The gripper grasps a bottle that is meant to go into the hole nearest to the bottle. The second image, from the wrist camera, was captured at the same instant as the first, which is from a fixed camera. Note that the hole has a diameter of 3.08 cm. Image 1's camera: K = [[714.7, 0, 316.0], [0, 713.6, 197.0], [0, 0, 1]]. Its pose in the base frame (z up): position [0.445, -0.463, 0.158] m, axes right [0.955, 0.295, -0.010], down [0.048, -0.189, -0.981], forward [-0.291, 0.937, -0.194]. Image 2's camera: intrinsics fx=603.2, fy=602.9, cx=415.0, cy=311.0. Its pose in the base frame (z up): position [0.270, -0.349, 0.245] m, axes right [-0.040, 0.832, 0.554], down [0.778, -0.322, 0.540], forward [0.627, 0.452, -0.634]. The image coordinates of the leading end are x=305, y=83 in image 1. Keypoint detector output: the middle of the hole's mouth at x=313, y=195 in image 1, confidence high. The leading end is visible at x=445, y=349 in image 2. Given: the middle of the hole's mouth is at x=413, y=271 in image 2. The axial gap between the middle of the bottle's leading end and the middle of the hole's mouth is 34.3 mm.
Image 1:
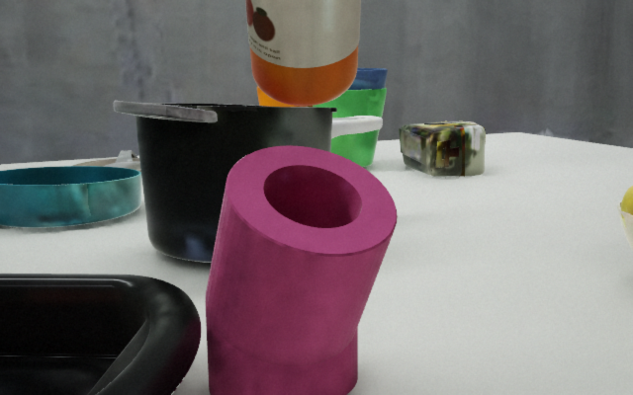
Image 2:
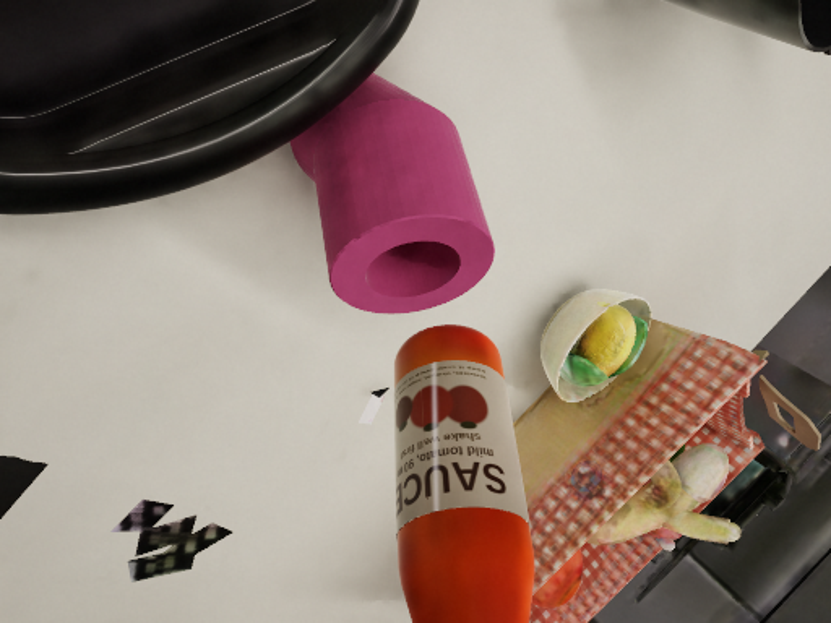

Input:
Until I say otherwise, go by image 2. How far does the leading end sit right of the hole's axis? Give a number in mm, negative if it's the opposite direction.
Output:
4.0
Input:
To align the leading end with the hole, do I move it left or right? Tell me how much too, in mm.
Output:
left, 4.0 mm
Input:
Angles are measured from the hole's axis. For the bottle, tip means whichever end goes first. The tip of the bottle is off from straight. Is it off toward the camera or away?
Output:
away
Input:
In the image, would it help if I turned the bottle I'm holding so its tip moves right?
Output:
No
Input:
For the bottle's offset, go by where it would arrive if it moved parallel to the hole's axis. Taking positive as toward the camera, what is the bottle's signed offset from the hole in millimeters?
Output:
+10.2 mm
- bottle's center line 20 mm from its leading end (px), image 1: x=303, y=19
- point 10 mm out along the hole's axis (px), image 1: x=320, y=168
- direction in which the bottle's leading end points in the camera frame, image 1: [0.01, 0.73, 0.69]
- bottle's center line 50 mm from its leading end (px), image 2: x=462, y=528
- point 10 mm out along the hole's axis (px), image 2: x=419, y=297
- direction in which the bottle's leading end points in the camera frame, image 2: [-0.04, -0.74, 0.67]
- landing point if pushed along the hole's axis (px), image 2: x=421, y=250
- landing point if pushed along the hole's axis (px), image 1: x=281, y=180
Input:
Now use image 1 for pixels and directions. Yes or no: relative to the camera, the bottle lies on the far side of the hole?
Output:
Yes
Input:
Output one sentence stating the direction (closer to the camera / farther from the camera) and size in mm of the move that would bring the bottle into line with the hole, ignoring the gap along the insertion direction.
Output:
Move it 3.0 mm closer to the camera.
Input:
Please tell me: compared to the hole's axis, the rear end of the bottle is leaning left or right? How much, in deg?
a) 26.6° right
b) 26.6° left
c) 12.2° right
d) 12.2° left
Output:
d
